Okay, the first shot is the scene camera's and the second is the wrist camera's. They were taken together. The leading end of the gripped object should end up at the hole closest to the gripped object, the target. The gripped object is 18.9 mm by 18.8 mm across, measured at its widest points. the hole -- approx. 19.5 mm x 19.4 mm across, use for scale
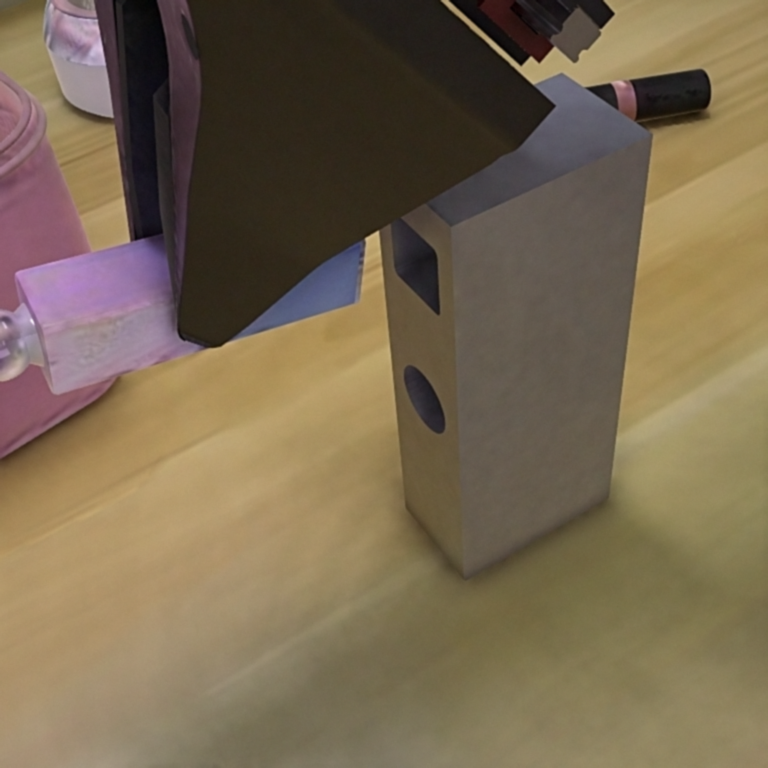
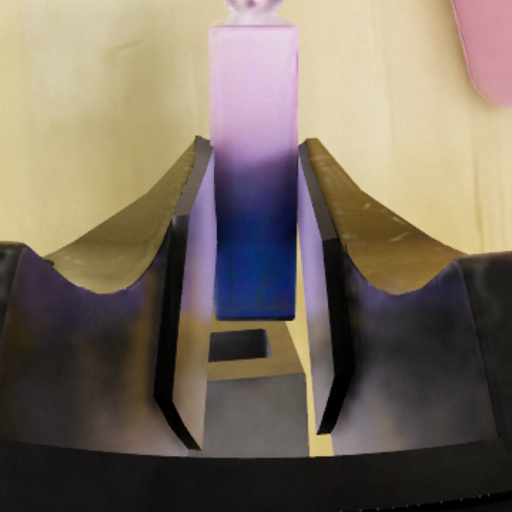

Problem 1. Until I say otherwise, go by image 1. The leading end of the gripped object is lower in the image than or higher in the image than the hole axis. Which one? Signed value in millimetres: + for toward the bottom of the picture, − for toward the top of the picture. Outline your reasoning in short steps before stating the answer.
Leading end at (344, 246), hole at (414, 262)
Gap along the axis ≈ 14.0 mm
Pushed straight in, it lands at (397, 222)
Its miss has a component of 43.4 px toward the top of the picture
Scale that way ≈ 4.5 px/mm
Offset = 43.4 / 4.5 = 9.6 mm
=> -9.6

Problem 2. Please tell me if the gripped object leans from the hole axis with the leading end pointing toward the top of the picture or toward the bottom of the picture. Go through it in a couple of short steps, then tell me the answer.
Leading end at (344, 246)
50 mm back along its center line: (124, 308)
If it were straight, that would be at (134, 340)
The difference has a component of 32.6 px toward the top of the picture
At about 4.97 px/mm, that's 32.6 / 4.97 = 6.6 mm
Its rear end leans asin(6.6 / 50) = 8° that way, so its leading end points toward the bottom of the picture
=> down

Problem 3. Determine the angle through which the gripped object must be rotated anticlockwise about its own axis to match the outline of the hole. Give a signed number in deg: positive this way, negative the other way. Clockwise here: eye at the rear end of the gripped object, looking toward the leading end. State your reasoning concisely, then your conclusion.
Across its leading end, its midline runs from (341, 278) to (347, 213)
Matched to the hole, that would run from (343, 280) to (345, 211)
So it's rolled about 5° clockwise
=> 5

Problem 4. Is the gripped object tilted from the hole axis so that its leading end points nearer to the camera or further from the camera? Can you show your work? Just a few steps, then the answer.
If it were straight, the gripped object would be seen about 70° from end-on
It's seen about 67° from end-on
Its rear end leans 70 - 67 = 3° nearer to the camera, so its leading end points further from the camera
=> further
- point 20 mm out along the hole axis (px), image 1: (338, 298)
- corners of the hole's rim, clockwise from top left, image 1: (388, 206), (437, 251), (440, 318), (394, 272)
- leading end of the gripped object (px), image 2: (255, 303)
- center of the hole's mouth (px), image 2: (231, 345)
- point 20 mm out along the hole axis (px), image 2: (226, 274)
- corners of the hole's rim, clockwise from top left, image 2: (193, 333), (265, 328), (273, 356), (193, 363)
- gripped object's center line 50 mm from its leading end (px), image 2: (254, 105)
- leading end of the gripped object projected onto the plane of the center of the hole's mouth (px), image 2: (258, 354)
